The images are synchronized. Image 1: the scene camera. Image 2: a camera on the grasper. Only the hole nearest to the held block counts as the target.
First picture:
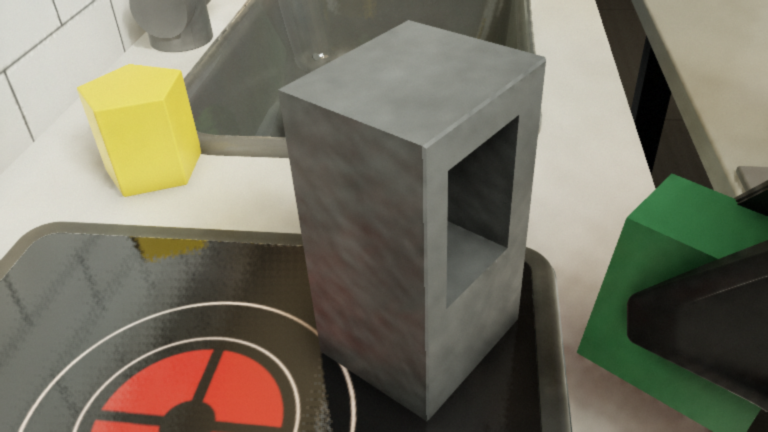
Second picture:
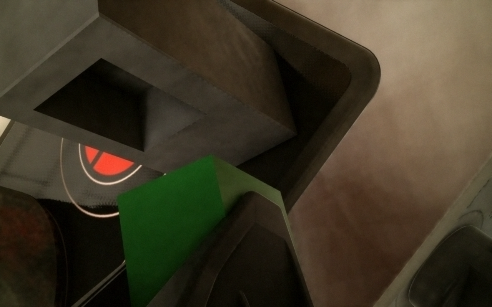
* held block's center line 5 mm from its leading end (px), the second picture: (210, 211)
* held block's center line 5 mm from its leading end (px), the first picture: (644, 274)
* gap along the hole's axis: 29.4 mm
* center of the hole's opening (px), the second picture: (125, 112)
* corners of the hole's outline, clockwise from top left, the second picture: (32, 109), (101, 57), (207, 114), (144, 152)
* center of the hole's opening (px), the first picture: (481, 214)
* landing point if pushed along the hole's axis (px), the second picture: (190, 100)
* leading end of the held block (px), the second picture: (206, 193)
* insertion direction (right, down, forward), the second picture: [-0.19, -0.87, 0.46]
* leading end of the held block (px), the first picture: (623, 264)
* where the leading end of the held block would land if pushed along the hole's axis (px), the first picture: (513, 217)
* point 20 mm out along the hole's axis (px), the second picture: (131, 174)
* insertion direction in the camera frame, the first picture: [-0.77, -0.37, 0.53]
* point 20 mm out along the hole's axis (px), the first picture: (560, 248)

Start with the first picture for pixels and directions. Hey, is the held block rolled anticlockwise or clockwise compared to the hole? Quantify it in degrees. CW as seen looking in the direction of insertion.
clockwise, 8.4°

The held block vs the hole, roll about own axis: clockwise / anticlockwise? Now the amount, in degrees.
clockwise, 8.4°

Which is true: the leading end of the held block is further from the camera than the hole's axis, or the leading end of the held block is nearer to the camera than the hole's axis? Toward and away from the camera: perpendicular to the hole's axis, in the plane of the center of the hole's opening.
further

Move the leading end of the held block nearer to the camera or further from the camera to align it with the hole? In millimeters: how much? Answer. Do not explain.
nearer, 18.4 mm

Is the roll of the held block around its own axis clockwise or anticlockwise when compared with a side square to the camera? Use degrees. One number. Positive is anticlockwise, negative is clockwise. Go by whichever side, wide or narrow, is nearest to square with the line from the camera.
33.9

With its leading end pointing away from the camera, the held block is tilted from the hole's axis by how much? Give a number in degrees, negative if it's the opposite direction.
-2.4

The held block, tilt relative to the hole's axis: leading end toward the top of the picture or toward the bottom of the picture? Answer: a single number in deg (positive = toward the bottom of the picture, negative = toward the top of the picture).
-3.2

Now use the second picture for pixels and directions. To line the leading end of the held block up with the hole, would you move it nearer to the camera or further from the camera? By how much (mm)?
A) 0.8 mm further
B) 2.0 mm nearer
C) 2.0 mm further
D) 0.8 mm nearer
C

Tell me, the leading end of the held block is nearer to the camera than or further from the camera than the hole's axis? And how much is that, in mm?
nearer, 2.0 mm
